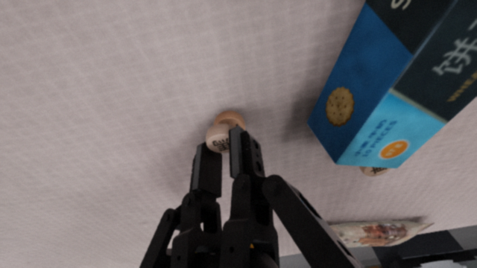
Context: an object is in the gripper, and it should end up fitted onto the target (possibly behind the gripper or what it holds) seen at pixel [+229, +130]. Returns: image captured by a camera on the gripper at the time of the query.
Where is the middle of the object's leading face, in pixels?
[223, 133]

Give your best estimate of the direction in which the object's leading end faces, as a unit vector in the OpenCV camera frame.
[-0.05, -0.79, 0.61]

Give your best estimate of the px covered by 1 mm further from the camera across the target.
1.0

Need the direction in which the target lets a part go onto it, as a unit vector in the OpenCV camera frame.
[-0.07, -0.66, 0.75]

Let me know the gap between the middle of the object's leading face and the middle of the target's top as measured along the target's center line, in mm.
4.2 mm

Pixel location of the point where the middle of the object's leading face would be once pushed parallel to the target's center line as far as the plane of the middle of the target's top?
[223, 129]

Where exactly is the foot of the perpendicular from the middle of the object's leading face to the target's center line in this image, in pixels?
[229, 133]

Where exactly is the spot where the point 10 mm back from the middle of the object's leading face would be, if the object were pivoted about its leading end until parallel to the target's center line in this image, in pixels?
[223, 142]

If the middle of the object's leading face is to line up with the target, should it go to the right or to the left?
right

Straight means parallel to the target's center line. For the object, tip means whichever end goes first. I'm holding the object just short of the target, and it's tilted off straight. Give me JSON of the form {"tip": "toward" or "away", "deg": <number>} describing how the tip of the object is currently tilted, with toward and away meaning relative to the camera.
{"tip": "toward", "deg": 11}

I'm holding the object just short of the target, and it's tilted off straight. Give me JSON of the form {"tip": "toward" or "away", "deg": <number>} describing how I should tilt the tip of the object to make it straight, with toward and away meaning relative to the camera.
{"tip": "away", "deg": 11}

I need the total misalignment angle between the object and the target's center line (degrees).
11 degrees
